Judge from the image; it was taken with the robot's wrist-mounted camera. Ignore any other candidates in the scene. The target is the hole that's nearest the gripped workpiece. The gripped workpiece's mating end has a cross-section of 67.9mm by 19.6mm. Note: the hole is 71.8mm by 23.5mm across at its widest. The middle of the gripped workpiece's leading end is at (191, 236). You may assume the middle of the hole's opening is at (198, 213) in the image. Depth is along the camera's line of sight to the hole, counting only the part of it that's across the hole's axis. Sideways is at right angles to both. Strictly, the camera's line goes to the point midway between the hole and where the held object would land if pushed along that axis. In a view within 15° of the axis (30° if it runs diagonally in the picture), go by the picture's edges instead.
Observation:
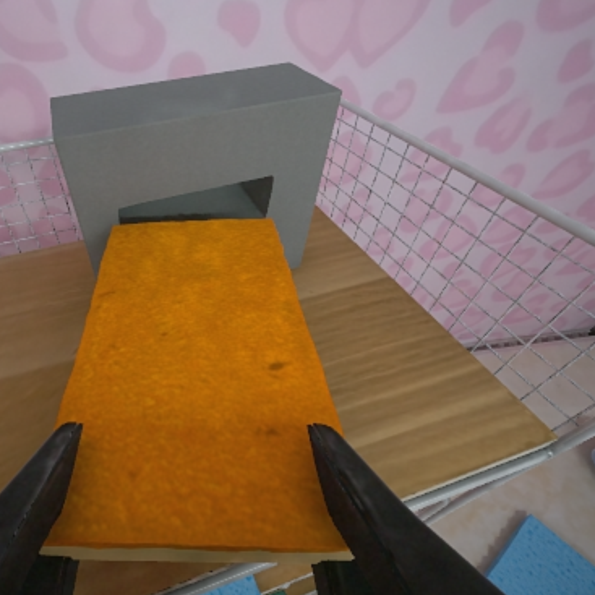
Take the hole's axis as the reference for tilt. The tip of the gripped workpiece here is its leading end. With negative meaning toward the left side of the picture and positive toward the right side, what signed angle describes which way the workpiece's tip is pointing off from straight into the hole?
+14°
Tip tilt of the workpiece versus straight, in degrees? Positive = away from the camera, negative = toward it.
+10°
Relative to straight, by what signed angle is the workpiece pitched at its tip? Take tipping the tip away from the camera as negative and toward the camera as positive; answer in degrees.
-10°
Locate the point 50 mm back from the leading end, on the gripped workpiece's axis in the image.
(192, 322)
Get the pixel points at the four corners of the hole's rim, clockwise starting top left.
(116, 206), (274, 175), (268, 218), (125, 249)
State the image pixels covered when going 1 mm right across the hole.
2.2
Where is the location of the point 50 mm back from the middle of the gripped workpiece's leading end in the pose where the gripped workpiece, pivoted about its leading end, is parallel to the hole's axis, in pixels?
(234, 322)
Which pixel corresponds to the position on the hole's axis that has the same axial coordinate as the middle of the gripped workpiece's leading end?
(206, 228)
